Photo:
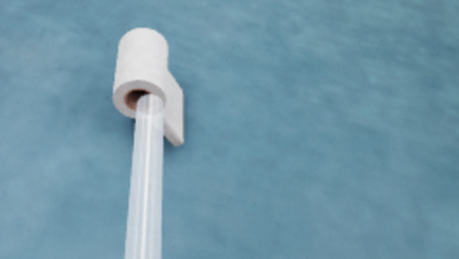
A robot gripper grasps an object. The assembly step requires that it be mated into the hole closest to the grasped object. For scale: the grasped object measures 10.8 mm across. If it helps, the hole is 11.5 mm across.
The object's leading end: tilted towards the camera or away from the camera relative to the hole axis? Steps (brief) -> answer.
Leading end at x=150, y=105
50 mm back along its center line: x=145, y=195
If it were straight, that would be at x=144, y=204
The difference has a component of 8.8 px towards the camera
At about 1.78 px/mm, that's 8.8 / 1.78 = 4.9 mm
Its back end leans asin(4.9 / 50) = 6° that way, so its leading end points away from the camera
=> away
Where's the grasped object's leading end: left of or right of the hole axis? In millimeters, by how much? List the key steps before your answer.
Leading end at x=150, y=105, hole at x=139, y=100
Gap along the axis ≈ 2.3 mm
Pushed straight in, it lands at x=150, y=101
Its miss has a component of 11.1 px right
Scale that way ≈ 2.43 px/mm
Offset = 11.1 / 2.43 = 4.6 mm
=> right, 4.6 mm
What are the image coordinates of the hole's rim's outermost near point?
x=140, y=89
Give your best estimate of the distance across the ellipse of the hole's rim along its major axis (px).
28 px
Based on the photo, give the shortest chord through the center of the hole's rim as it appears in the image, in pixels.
20 px
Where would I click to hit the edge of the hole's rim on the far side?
x=138, y=110
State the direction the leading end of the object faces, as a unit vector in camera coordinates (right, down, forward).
[0.08, -0.62, 0.78]
